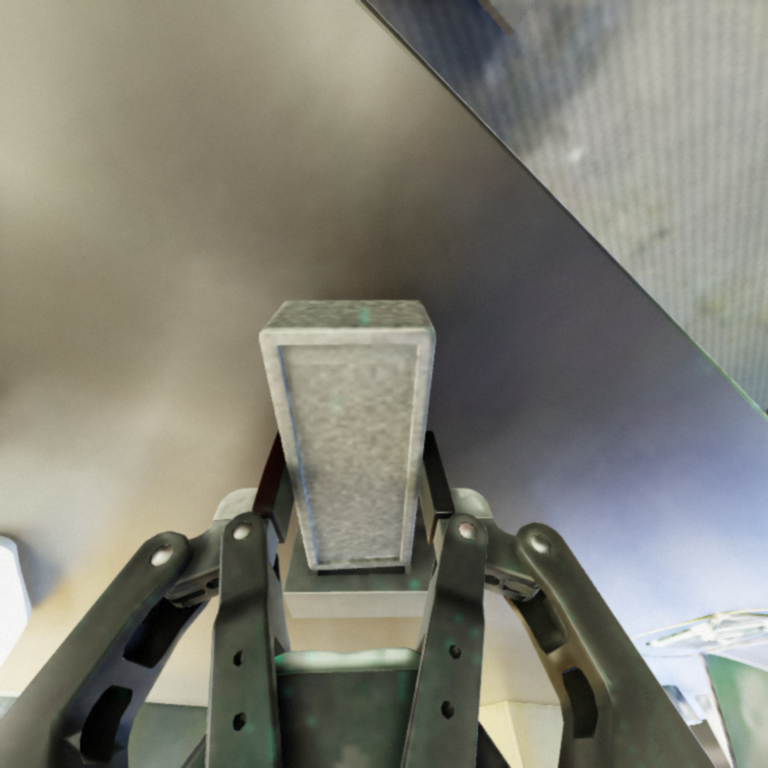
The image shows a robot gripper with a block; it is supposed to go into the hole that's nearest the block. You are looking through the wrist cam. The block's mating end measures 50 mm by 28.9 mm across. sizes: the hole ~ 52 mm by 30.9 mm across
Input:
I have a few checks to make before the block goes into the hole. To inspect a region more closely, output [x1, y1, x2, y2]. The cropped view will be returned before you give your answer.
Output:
[170, 240, 560, 630]
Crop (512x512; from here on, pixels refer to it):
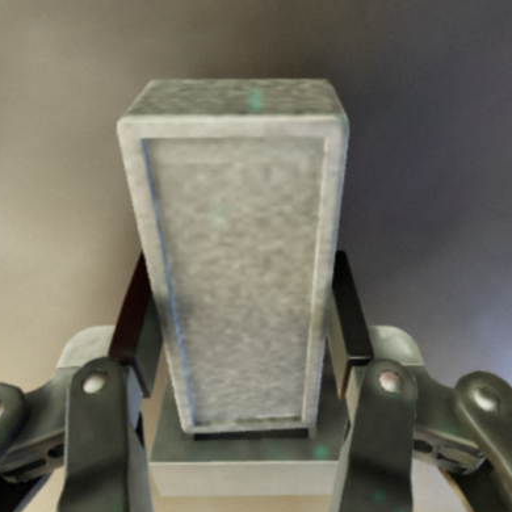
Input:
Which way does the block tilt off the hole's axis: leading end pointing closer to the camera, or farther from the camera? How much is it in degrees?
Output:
closer, 5 degrees
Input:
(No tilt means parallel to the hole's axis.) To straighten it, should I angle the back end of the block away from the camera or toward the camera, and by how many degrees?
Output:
Toward the camera, 5 degrees
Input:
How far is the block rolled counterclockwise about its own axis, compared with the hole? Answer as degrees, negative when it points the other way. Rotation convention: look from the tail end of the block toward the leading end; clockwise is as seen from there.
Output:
1
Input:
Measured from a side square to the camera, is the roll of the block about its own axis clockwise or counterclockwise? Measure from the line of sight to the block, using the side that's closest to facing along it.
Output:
clockwise
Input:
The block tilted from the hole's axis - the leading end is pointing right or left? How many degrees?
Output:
right, 1 degree
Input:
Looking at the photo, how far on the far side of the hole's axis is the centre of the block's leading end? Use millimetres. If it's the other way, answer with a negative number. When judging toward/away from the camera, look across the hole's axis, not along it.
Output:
0
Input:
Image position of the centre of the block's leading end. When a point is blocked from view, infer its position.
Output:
(251, 396)
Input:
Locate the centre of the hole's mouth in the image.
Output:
(251, 398)
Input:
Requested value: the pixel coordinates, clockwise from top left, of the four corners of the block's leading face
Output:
(195, 365), (307, 362), (314, 430), (184, 435)
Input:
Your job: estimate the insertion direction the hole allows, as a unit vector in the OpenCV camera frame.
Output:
[-0.03, 0.80, 0.60]
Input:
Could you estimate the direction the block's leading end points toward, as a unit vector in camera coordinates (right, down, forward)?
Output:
[-0.02, 0.85, 0.53]
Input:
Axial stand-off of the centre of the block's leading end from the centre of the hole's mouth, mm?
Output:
3 mm
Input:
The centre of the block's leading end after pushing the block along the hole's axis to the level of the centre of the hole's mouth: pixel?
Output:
(251, 399)
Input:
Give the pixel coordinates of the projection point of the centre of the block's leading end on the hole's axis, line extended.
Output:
(251, 395)
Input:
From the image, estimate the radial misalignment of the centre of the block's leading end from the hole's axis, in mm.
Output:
0 mm
